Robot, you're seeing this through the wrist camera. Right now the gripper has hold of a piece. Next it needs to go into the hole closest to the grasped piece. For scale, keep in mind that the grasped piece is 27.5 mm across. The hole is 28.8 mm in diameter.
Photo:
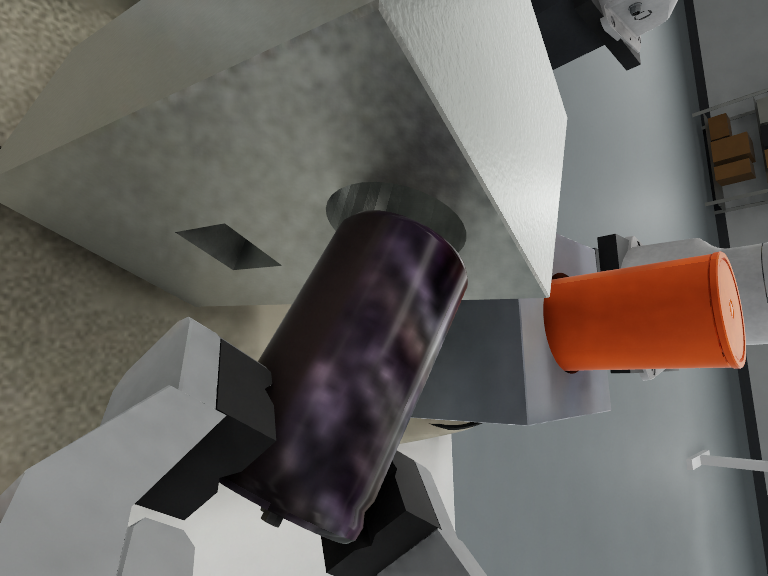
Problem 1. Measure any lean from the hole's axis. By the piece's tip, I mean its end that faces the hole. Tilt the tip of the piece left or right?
Left
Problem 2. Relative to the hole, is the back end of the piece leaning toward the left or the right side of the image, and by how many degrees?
Toward the left side, 12 degrees
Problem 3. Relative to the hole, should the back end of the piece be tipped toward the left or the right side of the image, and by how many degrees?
Toward the right side, 12 degrees
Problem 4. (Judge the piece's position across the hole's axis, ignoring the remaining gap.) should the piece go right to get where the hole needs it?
no
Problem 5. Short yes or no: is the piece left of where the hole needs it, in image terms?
No
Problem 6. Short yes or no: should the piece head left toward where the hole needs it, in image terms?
Yes
